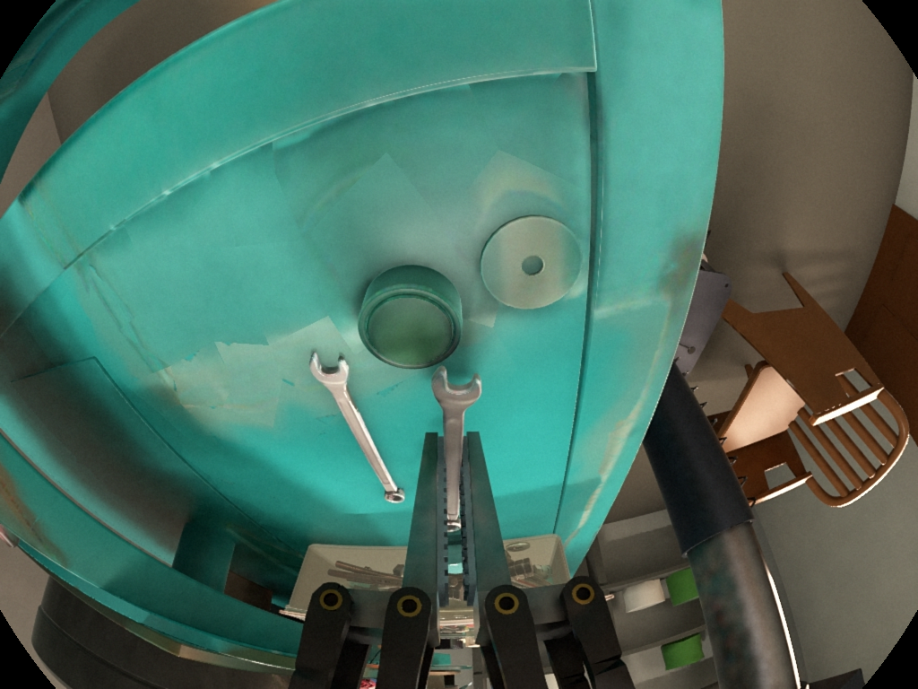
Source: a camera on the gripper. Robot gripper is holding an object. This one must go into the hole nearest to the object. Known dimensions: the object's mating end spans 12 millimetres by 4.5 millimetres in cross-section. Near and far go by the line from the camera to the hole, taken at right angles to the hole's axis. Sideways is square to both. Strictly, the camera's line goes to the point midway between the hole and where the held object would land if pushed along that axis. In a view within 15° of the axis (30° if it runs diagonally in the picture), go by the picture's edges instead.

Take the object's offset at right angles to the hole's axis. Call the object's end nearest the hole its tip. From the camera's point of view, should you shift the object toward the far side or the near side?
The near side
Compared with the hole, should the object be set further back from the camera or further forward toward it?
Further forward
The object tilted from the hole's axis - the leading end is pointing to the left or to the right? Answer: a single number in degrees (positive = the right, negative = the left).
-7
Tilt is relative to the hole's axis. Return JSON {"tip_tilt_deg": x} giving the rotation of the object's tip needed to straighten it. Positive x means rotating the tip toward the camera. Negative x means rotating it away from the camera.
{"tip_tilt_deg": 4}
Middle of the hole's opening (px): (451, 540)
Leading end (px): (448, 527)
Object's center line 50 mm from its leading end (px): (448, 484)
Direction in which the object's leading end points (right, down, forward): [-0.02, 0.75, 0.66]
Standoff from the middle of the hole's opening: 11.4 mm
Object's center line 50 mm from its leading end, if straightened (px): (430, 483)
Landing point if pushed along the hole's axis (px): (451, 535)
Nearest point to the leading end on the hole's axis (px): (448, 532)
